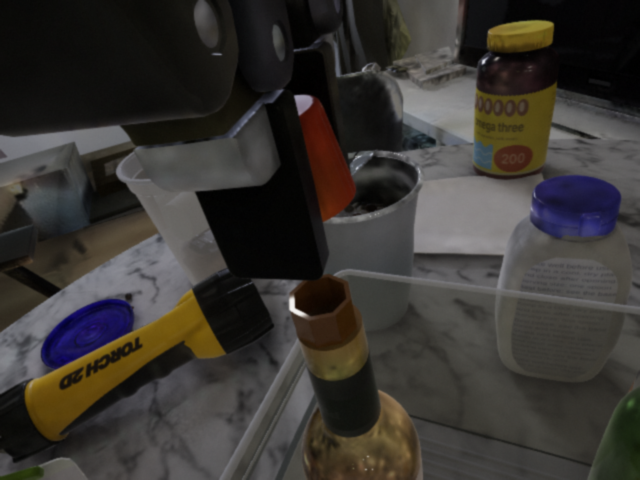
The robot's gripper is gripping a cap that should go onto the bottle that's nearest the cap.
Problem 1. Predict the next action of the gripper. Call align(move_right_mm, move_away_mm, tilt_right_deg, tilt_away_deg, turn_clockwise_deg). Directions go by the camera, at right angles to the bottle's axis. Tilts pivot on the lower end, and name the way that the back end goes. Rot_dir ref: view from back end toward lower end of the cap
align(-2.7, 5.2, 6, -3, 0)

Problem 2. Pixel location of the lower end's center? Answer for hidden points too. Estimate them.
(307, 203)

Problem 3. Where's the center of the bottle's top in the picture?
(319, 295)

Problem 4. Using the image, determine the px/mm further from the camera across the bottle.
2.4

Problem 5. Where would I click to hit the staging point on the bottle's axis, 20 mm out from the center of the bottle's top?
(305, 240)

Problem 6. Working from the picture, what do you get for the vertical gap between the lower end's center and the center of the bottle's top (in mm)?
34 mm

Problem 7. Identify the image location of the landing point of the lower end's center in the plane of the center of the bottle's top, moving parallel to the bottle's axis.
(332, 306)

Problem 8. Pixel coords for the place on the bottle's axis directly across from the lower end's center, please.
(293, 195)

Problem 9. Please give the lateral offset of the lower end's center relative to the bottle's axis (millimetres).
6 mm
